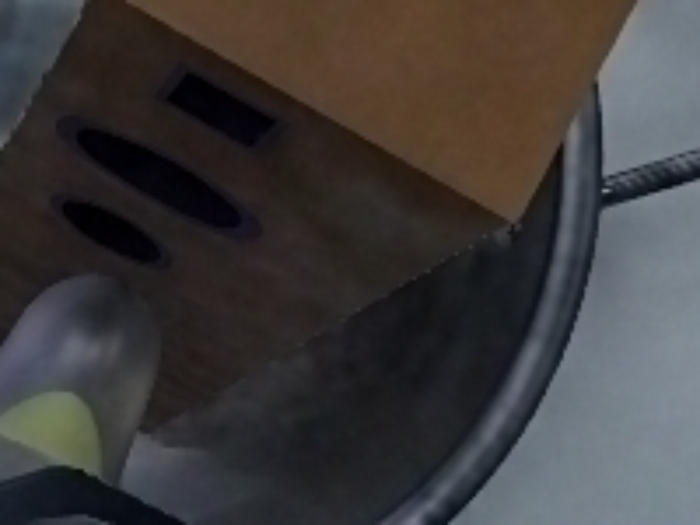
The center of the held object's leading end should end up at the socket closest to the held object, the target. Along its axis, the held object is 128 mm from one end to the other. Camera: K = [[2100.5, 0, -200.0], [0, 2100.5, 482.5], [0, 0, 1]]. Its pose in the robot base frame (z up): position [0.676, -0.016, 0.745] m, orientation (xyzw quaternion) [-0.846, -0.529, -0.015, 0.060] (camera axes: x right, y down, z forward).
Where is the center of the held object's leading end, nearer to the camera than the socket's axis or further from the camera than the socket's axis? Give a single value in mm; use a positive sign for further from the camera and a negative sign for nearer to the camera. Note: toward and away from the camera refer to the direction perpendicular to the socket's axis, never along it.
+5.0
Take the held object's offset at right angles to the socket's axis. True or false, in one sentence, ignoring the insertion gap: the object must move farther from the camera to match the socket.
False, it must not move farther from the camera.
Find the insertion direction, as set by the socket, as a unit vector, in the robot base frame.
[-0.56, 0.83, 0.00]
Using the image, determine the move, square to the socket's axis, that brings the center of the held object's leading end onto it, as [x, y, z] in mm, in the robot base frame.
[-1.6, -1.1, 4.8]
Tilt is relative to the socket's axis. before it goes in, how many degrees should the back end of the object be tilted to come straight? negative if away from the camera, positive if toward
+6.4°
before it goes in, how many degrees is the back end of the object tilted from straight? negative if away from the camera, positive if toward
-6.4°
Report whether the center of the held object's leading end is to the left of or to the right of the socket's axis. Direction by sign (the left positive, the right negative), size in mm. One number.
-1.4
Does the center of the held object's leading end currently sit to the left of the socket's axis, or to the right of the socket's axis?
Right
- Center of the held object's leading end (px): (123, 280)
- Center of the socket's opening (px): (159, 178)
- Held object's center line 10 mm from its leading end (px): (59, 400)
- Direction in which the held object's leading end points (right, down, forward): [0.47, -0.88, 0.01]
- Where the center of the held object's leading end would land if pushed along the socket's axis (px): (165, 206)
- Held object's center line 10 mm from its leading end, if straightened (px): (57, 397)
